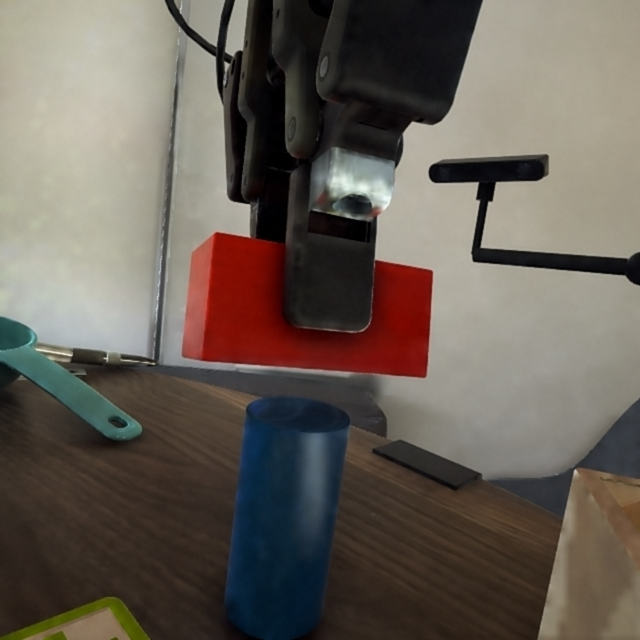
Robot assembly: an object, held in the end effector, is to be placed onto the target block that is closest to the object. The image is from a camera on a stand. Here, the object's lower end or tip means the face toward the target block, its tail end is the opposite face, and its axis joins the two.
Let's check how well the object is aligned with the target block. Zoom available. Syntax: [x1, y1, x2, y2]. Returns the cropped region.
[130, 210, 480, 560]
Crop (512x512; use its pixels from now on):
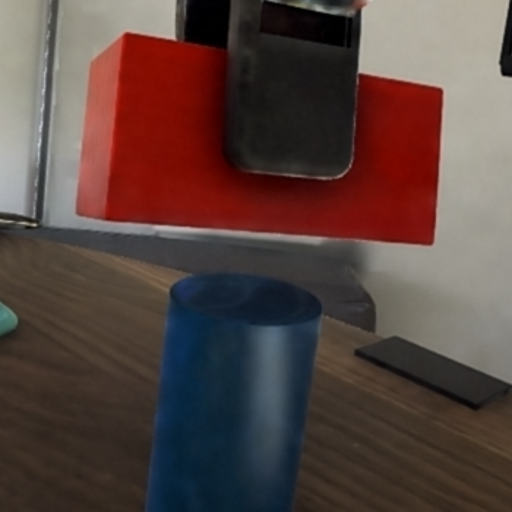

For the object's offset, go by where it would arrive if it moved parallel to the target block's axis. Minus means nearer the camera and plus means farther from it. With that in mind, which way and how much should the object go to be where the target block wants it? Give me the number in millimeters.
+3.8 mm

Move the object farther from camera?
Yes

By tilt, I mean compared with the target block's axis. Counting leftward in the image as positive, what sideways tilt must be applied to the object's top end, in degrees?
-2.1°

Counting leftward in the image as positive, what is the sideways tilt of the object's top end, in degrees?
2.1°

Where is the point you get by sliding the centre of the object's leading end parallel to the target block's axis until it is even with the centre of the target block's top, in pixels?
(243,302)

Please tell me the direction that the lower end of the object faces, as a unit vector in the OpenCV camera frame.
[-0.08, 0.99, -0.07]

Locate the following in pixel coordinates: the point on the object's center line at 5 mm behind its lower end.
(255,203)

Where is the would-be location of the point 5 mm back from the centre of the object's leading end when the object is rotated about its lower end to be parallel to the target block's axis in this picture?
(255,204)

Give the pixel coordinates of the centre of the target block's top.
(246,296)

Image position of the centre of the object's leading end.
(252,230)

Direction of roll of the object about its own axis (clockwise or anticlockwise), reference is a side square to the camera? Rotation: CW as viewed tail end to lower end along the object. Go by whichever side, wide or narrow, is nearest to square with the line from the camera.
Anticlockwise

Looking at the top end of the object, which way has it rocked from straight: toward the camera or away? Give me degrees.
Away from the camera, 13.1°

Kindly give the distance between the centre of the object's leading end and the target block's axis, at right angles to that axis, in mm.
3.9 mm
